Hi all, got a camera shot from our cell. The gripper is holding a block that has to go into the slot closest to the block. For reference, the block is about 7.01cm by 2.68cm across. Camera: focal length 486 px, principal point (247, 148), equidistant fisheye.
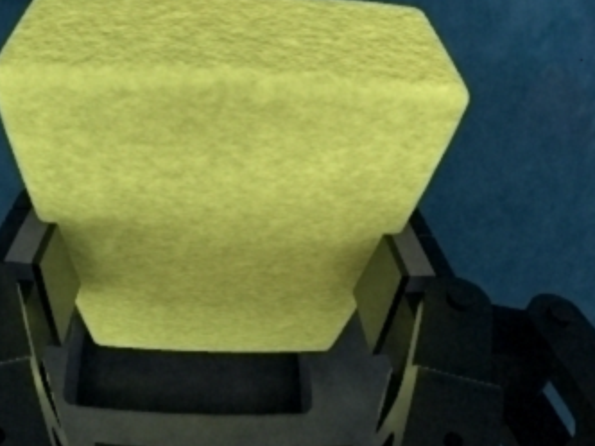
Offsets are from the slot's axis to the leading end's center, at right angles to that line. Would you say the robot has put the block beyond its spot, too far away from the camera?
Yes

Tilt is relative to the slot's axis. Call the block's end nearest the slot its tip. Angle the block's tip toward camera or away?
away

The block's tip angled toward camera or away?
toward

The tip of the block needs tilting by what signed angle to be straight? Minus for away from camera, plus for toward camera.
-2°

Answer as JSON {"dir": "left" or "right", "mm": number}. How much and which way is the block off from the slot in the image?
{"dir": "right", "mm": 7.4}
